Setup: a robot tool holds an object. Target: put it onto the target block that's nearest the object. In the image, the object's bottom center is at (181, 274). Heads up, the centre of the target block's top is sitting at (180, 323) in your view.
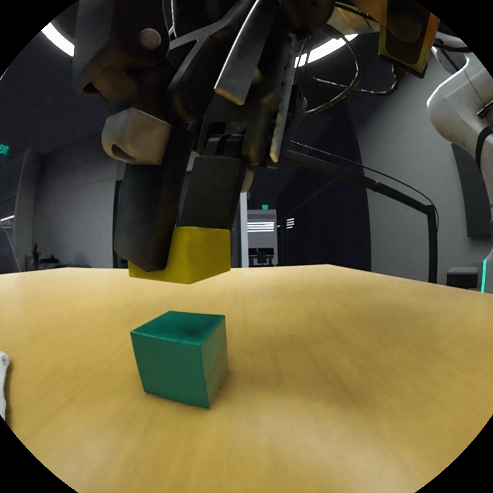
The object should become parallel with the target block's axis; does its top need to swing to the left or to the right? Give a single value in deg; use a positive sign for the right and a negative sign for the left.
0

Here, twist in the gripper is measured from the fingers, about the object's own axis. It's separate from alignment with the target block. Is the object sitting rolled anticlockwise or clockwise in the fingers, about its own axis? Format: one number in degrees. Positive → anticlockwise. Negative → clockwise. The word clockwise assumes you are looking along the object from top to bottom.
6

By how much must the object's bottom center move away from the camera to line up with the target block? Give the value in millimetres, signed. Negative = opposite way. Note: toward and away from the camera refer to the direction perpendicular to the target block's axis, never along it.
5.0

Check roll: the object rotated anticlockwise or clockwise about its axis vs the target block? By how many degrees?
clockwise, 11°

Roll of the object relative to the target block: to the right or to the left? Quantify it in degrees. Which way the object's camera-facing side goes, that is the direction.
left, 11°

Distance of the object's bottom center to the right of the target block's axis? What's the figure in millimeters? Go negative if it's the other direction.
1.5

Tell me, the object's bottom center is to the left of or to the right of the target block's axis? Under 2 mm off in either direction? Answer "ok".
ok
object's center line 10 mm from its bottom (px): (179, 245)
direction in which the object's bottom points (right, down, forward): [0.02, 1.00, 0.03]
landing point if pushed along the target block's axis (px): (185, 327)
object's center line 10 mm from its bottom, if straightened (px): (180, 245)
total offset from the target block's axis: 5.2 mm
